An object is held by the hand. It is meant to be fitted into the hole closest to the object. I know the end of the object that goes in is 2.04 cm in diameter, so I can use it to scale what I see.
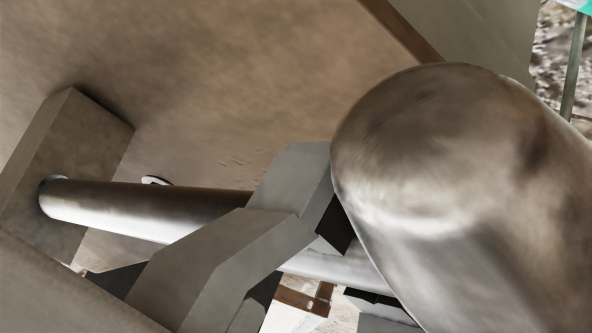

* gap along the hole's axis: 6.6 mm
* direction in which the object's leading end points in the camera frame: [-0.65, -0.01, 0.76]
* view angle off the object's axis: 18 degrees
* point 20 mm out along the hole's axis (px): (76,192)
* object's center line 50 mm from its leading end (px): (100,204)
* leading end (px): (60,198)

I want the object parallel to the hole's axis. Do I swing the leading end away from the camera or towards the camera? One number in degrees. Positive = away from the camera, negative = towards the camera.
-7

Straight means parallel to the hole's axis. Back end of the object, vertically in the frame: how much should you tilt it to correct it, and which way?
6°, up

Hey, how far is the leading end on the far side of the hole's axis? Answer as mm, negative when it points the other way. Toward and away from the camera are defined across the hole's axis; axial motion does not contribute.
-2.0

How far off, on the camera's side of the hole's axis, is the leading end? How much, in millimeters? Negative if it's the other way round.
2.0
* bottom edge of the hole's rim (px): (61,216)
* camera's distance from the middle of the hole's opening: 30.9 cm
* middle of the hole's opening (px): (57,195)
